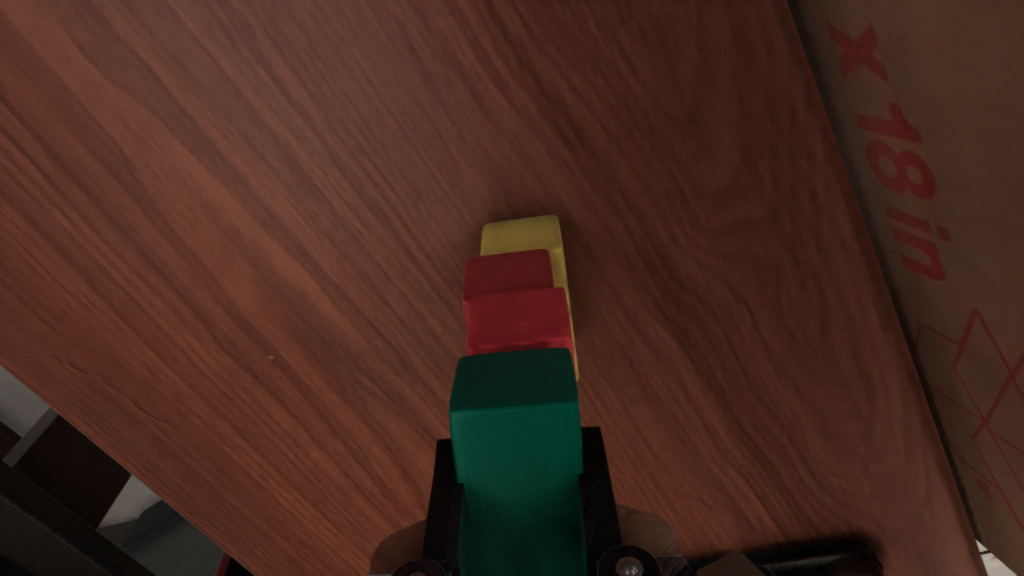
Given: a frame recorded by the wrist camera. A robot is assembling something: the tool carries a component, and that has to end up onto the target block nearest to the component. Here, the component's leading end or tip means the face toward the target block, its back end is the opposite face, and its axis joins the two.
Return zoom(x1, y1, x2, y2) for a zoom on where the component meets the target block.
zoom(380, 206, 750, 576)
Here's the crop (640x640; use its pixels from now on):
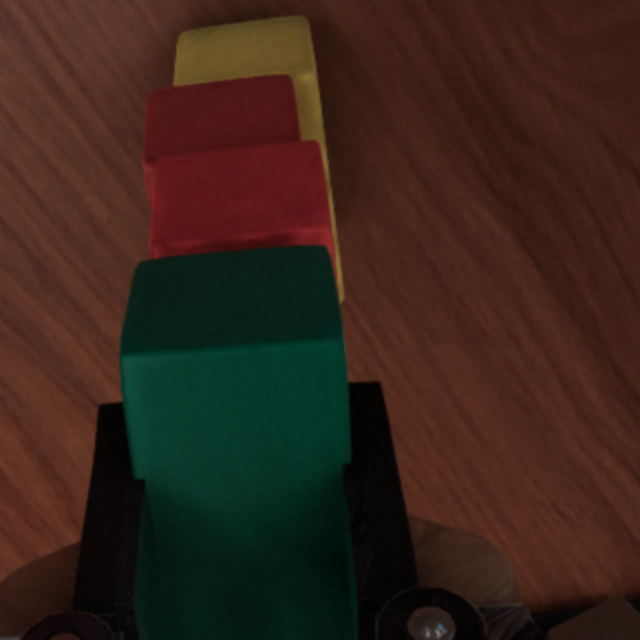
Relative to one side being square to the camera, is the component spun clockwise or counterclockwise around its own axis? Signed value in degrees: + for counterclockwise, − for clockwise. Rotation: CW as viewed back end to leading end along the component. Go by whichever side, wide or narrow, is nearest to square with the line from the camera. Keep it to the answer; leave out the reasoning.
3.4
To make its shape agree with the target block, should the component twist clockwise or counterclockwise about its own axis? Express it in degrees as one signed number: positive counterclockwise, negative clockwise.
1.3
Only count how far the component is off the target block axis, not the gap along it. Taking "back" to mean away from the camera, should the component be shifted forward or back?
back
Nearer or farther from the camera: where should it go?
farther
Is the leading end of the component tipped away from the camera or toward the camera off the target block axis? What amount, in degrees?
10.1 deg away
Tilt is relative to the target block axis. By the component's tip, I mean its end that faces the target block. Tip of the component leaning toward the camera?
No
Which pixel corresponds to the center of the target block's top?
x=258, y=386
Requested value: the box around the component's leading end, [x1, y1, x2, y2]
[135, 241, 350, 580]
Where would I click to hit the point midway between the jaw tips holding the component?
x=246, y=437
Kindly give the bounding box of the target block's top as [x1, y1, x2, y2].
[142, 229, 358, 519]
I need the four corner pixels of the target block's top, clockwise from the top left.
x=142, y=247, x=336, y=229, x=358, y=505, x=192, y=519
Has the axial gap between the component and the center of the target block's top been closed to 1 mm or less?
no
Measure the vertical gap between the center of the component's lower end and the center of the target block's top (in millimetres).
10.2
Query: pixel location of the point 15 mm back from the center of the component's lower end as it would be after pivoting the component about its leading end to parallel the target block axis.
x=250, y=493
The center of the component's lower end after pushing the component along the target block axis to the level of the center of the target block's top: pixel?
x=247, y=376
